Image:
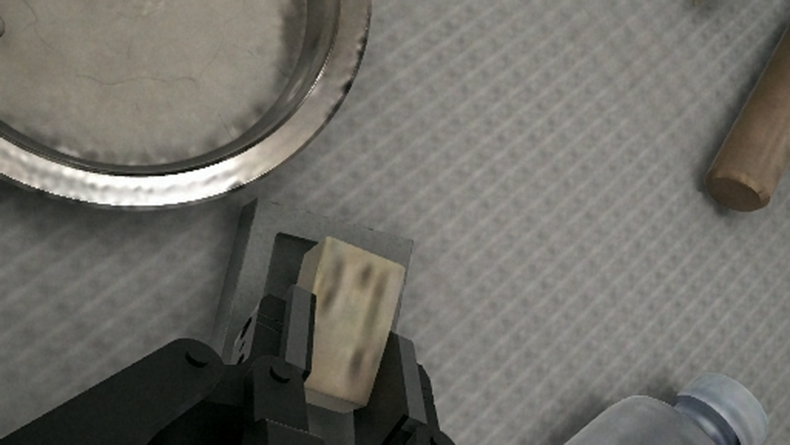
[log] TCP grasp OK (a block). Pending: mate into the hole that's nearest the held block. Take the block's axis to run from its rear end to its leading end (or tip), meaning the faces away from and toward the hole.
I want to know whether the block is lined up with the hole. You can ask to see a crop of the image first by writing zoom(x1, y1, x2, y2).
zoom(180, 105, 520, 445)
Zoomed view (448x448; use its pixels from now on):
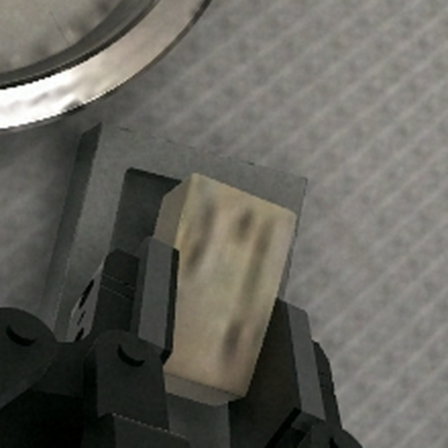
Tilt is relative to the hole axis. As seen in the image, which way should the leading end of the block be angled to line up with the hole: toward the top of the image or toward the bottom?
top
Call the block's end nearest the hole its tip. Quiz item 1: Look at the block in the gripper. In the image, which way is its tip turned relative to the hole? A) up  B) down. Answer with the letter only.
B
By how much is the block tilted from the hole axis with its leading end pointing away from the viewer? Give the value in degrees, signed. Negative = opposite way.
-4
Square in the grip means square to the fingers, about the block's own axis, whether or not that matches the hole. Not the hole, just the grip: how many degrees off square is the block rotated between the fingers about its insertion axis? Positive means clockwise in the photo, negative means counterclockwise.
-6°
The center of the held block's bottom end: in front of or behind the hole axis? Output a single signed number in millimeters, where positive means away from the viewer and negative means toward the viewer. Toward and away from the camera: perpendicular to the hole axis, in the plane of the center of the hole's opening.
4.2
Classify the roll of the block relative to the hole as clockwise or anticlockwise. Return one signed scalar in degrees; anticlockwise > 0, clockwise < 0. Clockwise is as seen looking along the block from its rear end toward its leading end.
-7
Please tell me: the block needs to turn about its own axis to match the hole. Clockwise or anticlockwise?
Anticlockwise
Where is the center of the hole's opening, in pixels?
(161, 270)
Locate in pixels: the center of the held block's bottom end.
(192, 299)
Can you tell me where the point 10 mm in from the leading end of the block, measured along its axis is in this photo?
(210, 290)
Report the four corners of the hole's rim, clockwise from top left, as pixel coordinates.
(126, 166), (233, 193), (194, 374), (83, 353)
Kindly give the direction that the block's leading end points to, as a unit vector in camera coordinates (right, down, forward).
[-0.45, 0.31, 0.84]
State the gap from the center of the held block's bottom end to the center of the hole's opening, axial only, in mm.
12.5 mm
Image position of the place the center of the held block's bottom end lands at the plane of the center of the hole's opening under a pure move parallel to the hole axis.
(176, 298)
